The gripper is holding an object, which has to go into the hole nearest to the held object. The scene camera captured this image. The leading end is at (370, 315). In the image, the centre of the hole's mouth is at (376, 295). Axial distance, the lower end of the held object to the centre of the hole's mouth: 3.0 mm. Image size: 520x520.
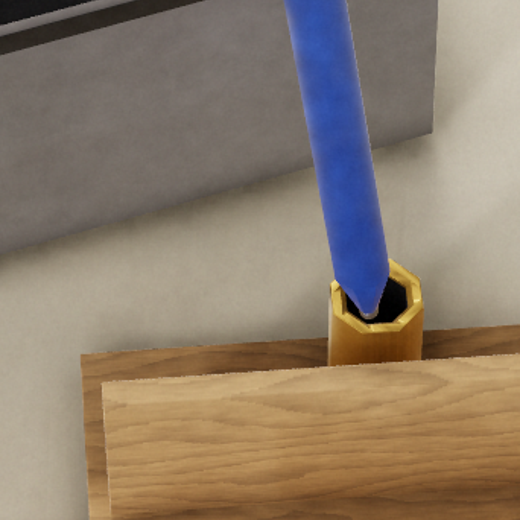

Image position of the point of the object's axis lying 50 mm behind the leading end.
(340, 144)
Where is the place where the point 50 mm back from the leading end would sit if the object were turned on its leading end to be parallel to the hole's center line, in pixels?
(374, 145)
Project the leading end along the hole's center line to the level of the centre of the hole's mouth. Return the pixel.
(369, 324)
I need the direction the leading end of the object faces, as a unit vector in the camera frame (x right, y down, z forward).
[0.12, 0.61, 0.78]
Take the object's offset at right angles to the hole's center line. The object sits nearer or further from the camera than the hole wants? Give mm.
Nearer, 6.7 mm.
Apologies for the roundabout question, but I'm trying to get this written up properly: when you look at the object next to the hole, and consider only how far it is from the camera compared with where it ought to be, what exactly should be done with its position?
Move it farther from the camera
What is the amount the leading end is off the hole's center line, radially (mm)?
6.8 mm
